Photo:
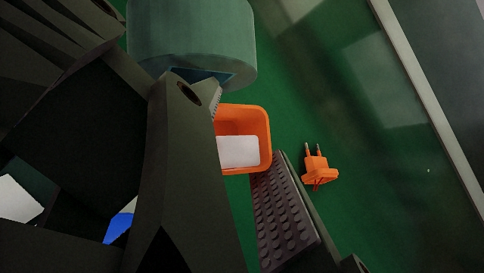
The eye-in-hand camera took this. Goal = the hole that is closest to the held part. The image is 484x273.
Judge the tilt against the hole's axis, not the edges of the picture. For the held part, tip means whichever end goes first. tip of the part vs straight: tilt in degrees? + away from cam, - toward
+2.0°
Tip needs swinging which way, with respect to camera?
Toward the camera.
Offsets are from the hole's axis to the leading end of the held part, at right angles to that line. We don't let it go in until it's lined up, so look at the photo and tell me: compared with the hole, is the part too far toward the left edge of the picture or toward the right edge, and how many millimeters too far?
Toward the right edge, 15.3 mm
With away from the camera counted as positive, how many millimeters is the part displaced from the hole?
-13.7 mm
